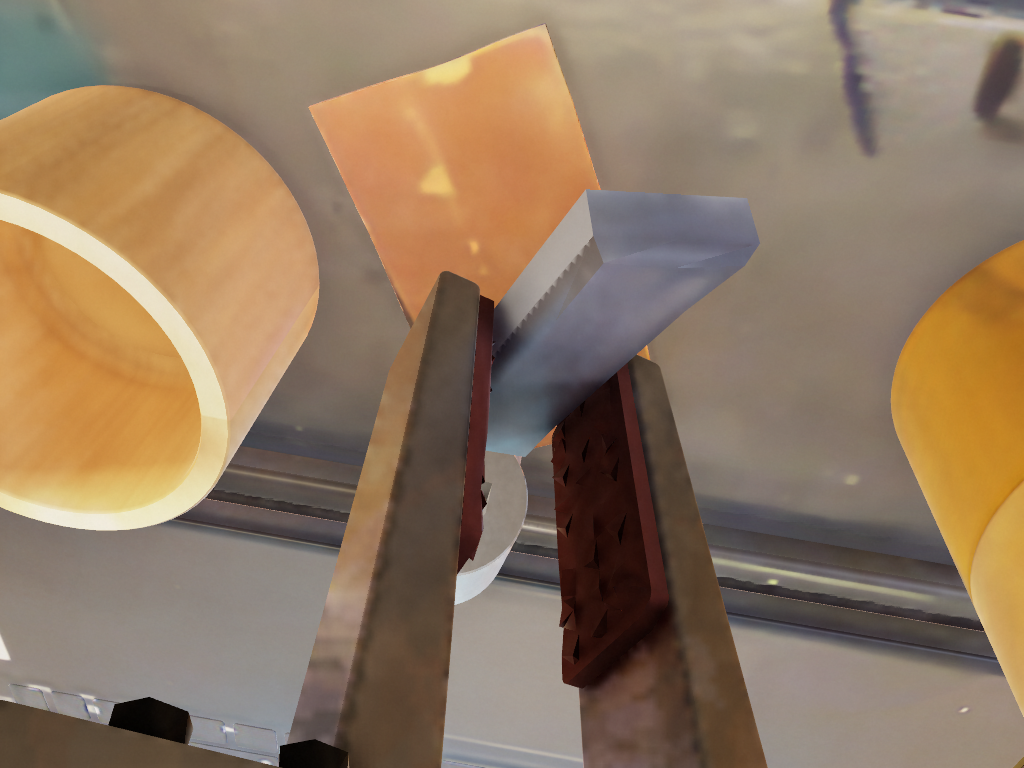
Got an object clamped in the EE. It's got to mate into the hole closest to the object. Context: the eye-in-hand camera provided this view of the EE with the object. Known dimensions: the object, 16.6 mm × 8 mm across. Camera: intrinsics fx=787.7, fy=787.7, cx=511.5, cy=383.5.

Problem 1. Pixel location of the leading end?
(477, 431)
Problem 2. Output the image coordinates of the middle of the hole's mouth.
(447, 493)
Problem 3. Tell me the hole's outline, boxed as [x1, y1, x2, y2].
[400, 463, 492, 523]
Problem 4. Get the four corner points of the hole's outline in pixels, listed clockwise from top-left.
(412, 463), (492, 483), (483, 523), (400, 504)
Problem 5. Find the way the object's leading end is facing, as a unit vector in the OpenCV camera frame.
[-0.43, 0.46, 0.77]
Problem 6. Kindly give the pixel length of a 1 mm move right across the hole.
4.7
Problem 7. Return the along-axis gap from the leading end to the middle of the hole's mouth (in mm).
54.9
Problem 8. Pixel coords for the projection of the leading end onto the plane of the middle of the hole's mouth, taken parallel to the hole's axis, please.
(454, 527)
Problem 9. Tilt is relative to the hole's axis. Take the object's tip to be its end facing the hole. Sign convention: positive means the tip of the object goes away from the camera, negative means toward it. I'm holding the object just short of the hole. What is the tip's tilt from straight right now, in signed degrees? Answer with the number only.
-8
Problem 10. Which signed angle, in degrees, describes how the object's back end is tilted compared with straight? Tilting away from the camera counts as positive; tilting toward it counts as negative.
+8°
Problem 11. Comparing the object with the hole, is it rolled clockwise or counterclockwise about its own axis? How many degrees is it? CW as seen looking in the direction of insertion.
15° counterclockwise
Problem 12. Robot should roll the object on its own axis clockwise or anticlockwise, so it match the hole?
clockwise
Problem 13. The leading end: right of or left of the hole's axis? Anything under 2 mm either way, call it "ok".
right
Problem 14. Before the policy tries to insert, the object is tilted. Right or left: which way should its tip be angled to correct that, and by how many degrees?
Right, 17 degrees
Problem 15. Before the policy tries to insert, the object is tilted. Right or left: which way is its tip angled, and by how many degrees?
Left, 17 degrees
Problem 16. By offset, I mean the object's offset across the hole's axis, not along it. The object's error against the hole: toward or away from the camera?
Toward
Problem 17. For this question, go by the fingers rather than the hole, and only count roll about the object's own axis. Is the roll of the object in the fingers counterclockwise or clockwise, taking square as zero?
counterclockwise
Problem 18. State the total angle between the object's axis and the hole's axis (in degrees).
19
